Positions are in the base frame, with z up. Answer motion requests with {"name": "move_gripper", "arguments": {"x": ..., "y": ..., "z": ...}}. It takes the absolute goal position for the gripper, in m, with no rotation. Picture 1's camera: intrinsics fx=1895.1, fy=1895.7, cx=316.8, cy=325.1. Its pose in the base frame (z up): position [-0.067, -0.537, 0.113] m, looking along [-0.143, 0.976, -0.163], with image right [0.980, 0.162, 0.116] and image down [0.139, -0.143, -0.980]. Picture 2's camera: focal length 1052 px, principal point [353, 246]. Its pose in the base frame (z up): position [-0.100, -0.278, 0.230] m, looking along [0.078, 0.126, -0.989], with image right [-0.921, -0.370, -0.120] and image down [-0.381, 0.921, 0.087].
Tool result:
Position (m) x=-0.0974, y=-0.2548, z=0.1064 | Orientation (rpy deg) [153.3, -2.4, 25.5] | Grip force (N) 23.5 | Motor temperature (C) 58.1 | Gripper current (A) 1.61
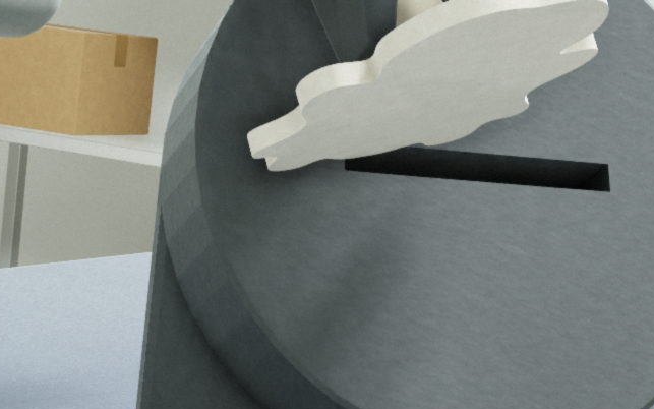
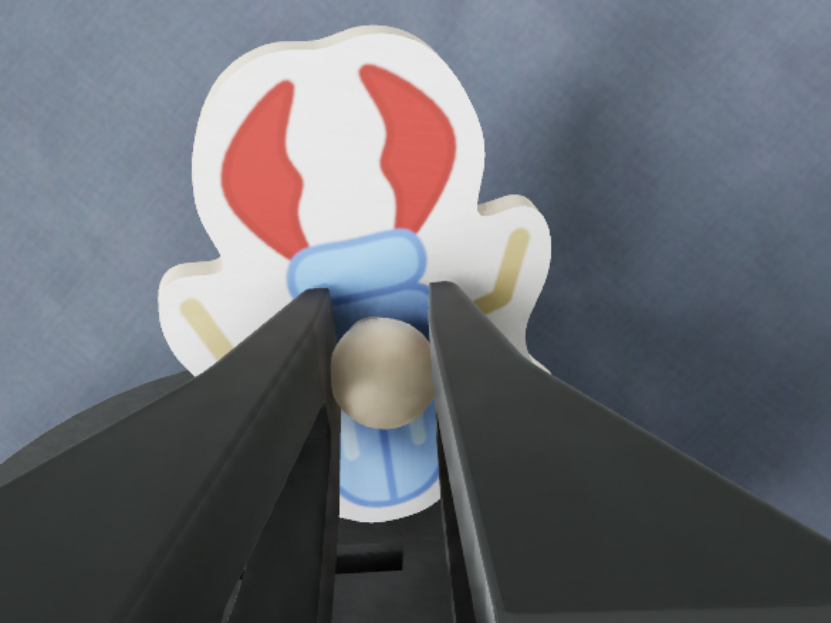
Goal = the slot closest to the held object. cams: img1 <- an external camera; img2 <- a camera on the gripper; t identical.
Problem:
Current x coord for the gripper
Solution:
-0.0974 m
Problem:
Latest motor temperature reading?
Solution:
58.1 C
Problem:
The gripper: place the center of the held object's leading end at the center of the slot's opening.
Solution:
{"name": "move_gripper", "arguments": {"x": -0.0788, "y": -0.2374, "z": 0.1045}}
